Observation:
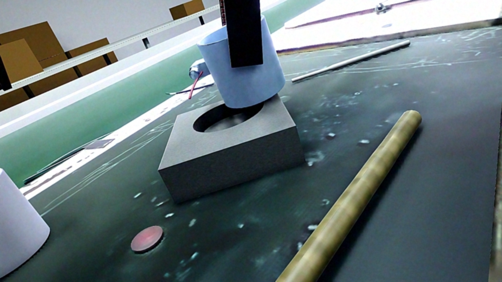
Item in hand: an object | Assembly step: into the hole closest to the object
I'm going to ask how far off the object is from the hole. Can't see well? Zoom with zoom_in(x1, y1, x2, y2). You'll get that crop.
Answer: zoom_in(150, 0, 340, 190)
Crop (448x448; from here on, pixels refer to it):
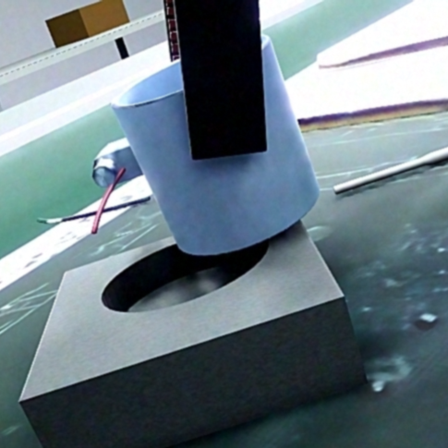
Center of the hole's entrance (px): (184, 268)
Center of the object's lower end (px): (247, 215)
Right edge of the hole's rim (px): (267, 239)
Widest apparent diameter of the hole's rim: 176 px
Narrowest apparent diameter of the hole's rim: 59 px
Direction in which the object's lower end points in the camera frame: [0.36, 0.80, 0.49]
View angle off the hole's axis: 70.8°
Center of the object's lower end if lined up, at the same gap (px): (180, 258)
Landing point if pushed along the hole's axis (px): (250, 224)
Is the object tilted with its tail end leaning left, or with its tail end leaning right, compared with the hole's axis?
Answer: Left
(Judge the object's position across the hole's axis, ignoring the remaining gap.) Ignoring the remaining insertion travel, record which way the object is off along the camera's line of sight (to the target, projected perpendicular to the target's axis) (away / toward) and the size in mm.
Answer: Away, 21.8 mm
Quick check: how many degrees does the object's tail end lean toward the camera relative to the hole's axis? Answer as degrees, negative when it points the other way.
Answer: +4.1
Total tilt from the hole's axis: 5.8°
